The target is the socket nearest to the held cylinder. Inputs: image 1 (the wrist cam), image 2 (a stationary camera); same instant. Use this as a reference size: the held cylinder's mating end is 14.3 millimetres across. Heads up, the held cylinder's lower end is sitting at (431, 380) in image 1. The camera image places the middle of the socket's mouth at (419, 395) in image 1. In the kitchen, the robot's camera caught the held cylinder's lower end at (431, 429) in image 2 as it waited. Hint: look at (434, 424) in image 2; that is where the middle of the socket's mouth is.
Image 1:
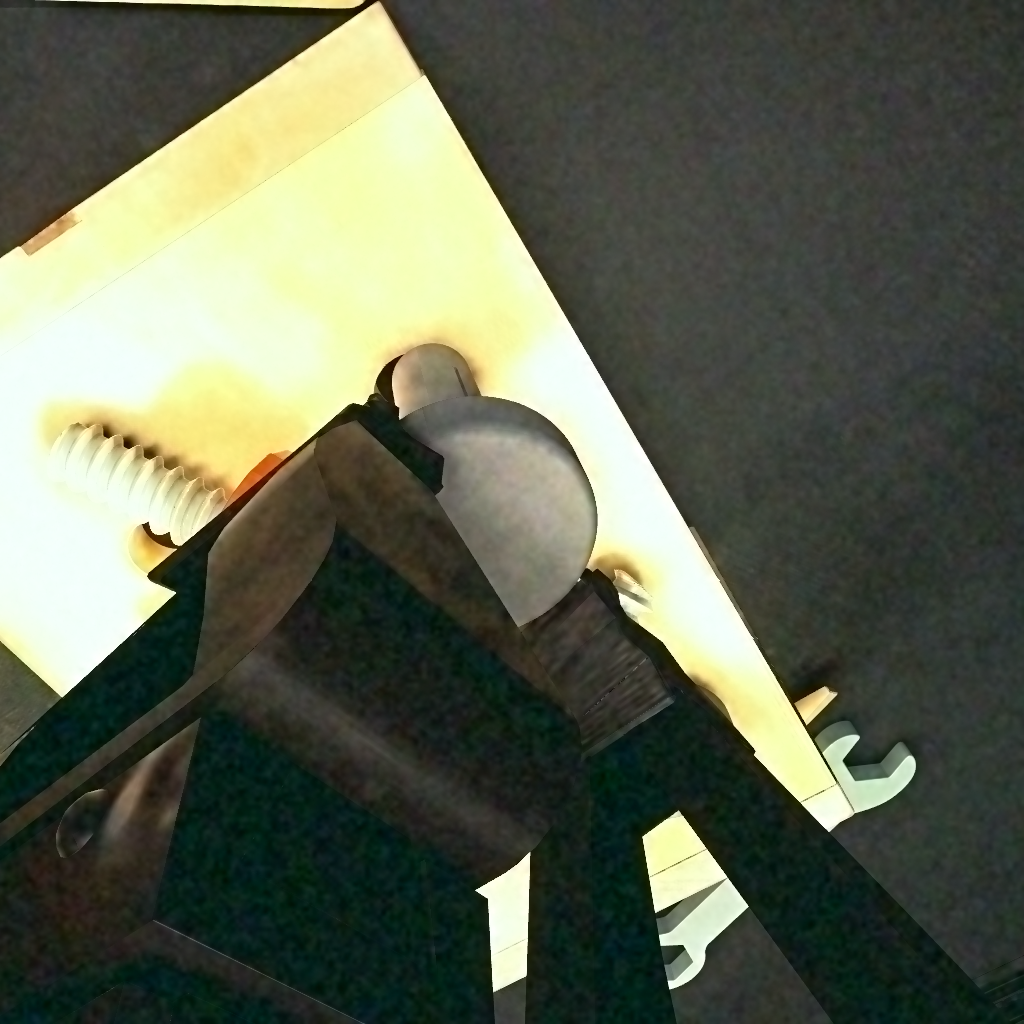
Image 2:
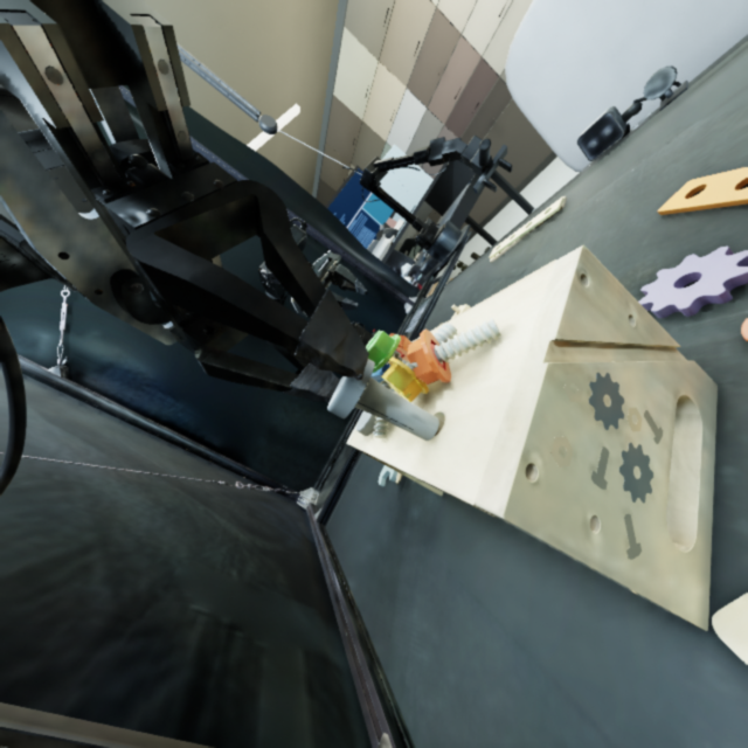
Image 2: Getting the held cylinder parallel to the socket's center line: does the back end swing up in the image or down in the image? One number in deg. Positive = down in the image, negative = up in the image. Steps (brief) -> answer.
Leading end at (431, 429)
50 mm back along its center line: (350, 385)
If it were straight, that would be at (354, 381)
The difference has a component of 5.8 px down in the image
At about 1.99 px/mm, that's 5.8 / 1.99 = 2.9 mm
Its back end leans asin(2.9 / 50) = 3° that way, so its leading end points up in the image
Answer: -3
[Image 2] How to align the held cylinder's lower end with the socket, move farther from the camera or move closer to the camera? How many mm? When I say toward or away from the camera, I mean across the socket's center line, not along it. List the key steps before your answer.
Image 2: leading end at (431, 429), socket at (434, 424)
Image 1: leading end at (431, 380), socket at (419, 395)
Let g be the gap along the axis, d the offset away from image 2's camera, and s the offset downward in image 2
s ≈ 3.1 mm
In image 2 it looks 0.1 mm out along the axis: 0.87 g + 0.5 d - 0.01 s = 0.1
In image 1 it looks -2.4 mm out along the axis: 0.37 g + 0.91 d - 0.22 s = -2.4
Solving: g = 1.6 mm, d = -2.5 mm
Answer: Farther, 2.5 mm
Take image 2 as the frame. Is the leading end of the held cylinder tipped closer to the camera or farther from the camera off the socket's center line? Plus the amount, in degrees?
Closer, 3°
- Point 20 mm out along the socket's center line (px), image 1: (423, 440)
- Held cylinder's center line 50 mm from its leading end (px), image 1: (474, 522)
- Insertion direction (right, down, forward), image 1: [-0.11, -0.47, 0.88]
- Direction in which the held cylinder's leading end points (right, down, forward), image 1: [-0.18, -0.49, 0.85]
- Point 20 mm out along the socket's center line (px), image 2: (406, 406)
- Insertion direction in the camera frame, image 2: [0.82, 0.53, 0.21]
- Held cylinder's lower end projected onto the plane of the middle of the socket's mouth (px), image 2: (433, 430)
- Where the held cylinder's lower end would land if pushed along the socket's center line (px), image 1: (431, 376)
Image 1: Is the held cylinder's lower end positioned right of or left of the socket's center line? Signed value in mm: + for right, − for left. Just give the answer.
2.5
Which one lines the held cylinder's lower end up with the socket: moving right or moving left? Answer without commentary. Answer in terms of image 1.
Left
